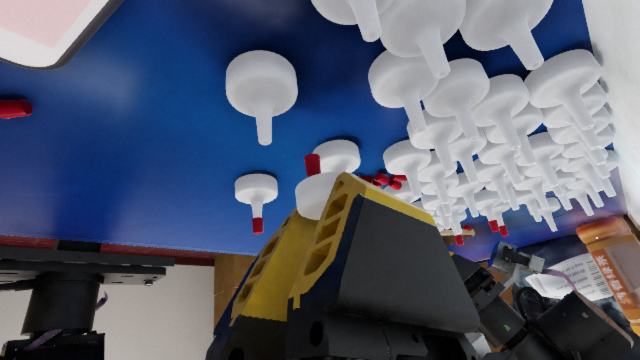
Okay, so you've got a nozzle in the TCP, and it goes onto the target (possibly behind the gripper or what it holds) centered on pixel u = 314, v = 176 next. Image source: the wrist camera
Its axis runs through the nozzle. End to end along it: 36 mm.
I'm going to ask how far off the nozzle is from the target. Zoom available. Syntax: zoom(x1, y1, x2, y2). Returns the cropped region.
zoom(280, 130, 380, 230)
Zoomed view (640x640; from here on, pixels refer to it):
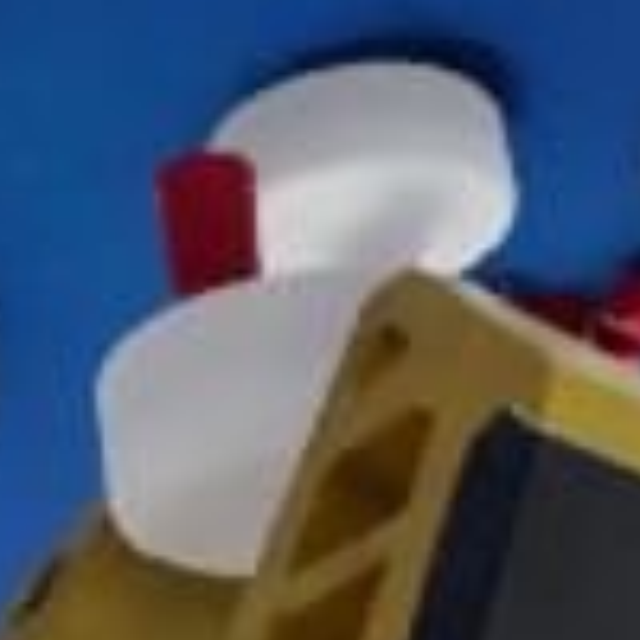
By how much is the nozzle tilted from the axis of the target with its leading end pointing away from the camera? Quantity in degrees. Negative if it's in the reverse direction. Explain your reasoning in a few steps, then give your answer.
If it were straight, the nozzle would be seen about 65° from end-on
It's seen about 66° from end-on
Its tail end leans 66 - 65 = 1° away from the camera, so its leading end points toward the camera
=> -1
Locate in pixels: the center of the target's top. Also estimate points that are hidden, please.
[219, 294]
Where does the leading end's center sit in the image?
[308, 366]
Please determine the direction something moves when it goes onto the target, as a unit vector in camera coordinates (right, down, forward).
[-0.12, -0.89, 0.44]
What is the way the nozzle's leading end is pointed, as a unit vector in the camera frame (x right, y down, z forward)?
[-0.12, -0.89, 0.44]
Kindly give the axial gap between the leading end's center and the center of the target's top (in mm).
7.1 mm
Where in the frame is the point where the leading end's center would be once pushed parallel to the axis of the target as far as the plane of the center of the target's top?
[296, 282]
